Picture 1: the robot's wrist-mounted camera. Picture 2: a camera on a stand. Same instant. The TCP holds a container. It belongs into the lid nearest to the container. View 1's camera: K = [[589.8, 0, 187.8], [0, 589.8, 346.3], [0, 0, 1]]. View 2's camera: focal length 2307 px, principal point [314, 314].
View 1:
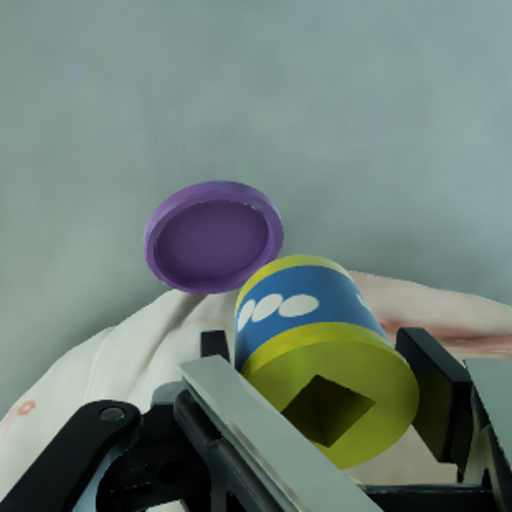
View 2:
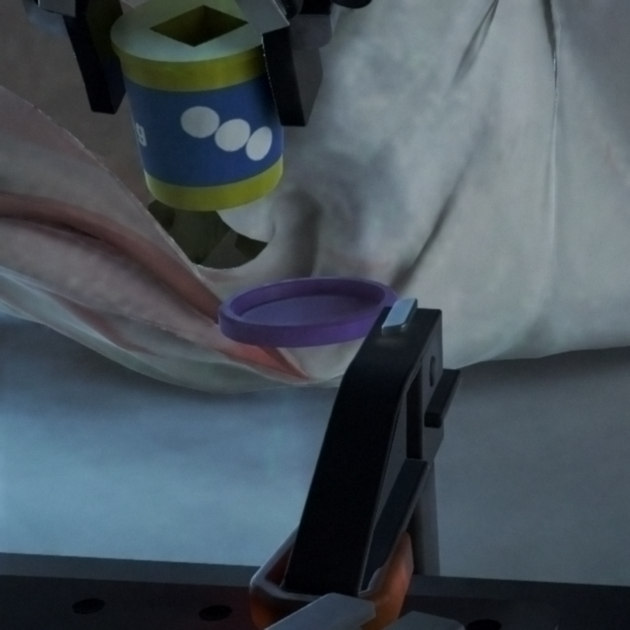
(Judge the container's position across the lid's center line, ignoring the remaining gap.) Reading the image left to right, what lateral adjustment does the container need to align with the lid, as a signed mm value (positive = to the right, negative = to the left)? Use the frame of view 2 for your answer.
+23.1 mm
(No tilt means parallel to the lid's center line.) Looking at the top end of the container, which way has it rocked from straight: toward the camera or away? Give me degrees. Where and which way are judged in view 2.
Toward the camera, 15°
